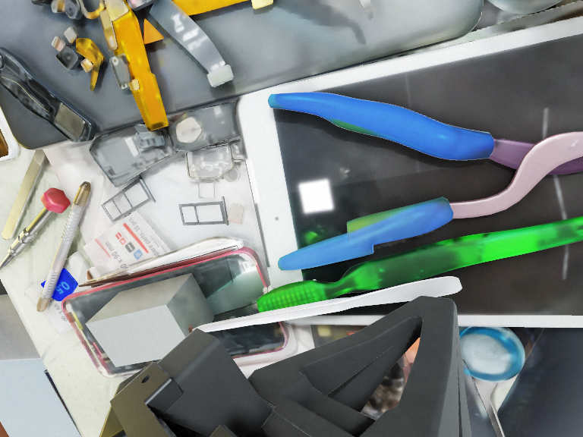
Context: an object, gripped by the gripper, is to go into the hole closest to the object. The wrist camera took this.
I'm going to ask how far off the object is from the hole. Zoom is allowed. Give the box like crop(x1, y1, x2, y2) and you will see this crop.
crop(160, 280, 260, 380)
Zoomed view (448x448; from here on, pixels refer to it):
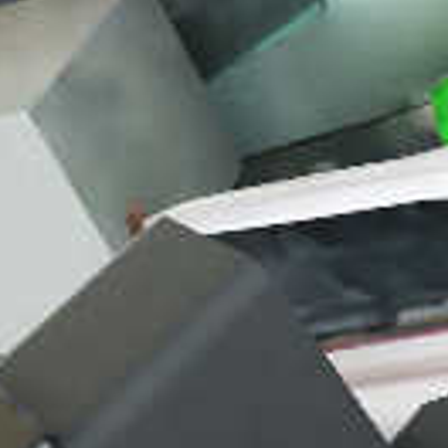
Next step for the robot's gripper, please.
Swing the object's tail end 11° to the far side, pivoting on its leading end. Shift the object 2.7 mm to the far side. Then slide it straight in.
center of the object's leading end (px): (143, 226)
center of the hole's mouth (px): (143, 230)
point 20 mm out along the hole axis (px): (268, 204)
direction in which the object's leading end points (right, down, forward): [-0.84, 0.28, 0.46]
